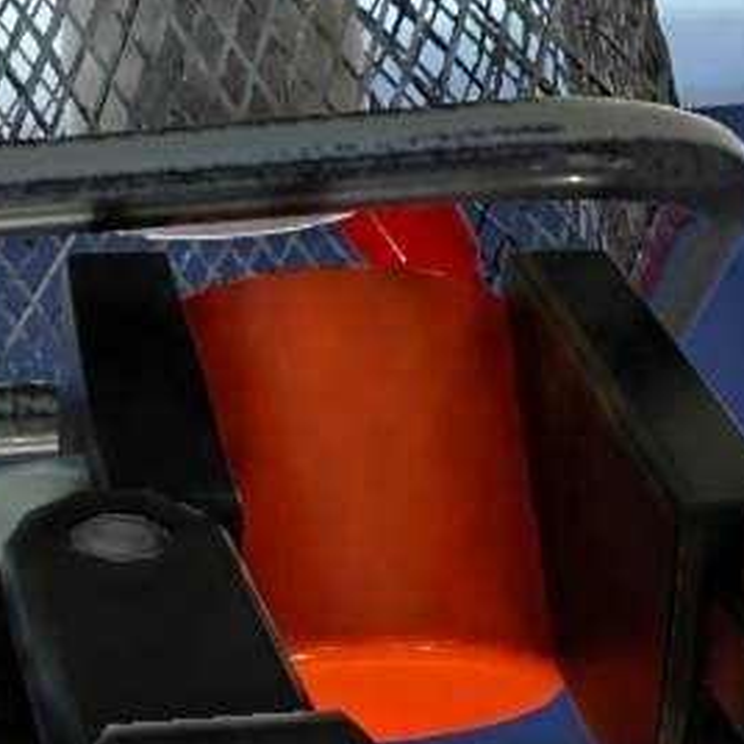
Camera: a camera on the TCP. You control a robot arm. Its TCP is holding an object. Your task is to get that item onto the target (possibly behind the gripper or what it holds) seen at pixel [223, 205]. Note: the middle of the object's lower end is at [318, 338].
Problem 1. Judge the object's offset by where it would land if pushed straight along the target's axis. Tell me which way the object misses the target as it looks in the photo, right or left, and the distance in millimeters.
Right, 6.1 millimeters

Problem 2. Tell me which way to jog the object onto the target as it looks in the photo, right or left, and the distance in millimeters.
Left, 6.1 millimeters

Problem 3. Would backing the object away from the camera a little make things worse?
No

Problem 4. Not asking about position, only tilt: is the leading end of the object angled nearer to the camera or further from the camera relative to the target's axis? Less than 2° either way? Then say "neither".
Further
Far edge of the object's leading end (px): [321, 402]
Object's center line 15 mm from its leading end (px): [341, 549]
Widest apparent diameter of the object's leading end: 390 px
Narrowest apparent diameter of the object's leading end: 137 px
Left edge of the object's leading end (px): [125, 353]
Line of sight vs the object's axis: 69.6°
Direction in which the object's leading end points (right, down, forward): [-0.02, -0.87, 0.49]
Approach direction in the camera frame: [-0.04, -0.94, 0.33]
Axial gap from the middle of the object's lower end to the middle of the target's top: 13.2 mm
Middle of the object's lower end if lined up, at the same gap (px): [236, 375]
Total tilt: 10.2°
